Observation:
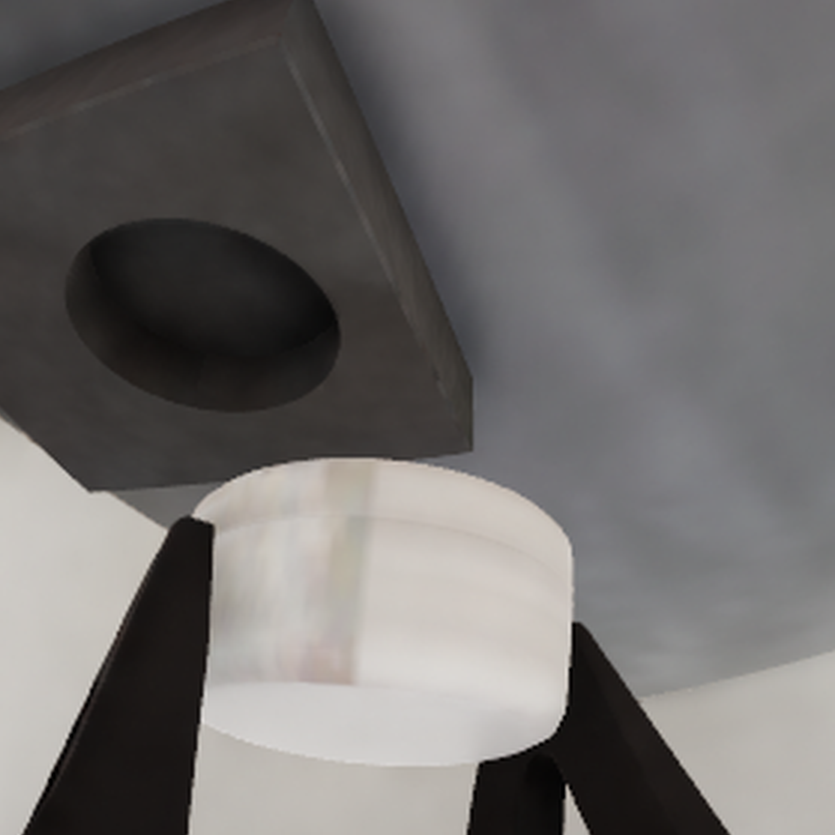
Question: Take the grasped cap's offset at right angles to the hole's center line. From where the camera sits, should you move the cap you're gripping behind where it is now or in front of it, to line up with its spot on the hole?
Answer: Behind

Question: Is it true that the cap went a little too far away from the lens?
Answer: No

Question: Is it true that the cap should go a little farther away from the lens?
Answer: Yes

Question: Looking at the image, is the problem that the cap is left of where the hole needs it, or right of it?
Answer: It's right of it.

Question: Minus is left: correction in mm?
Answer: -28 mm
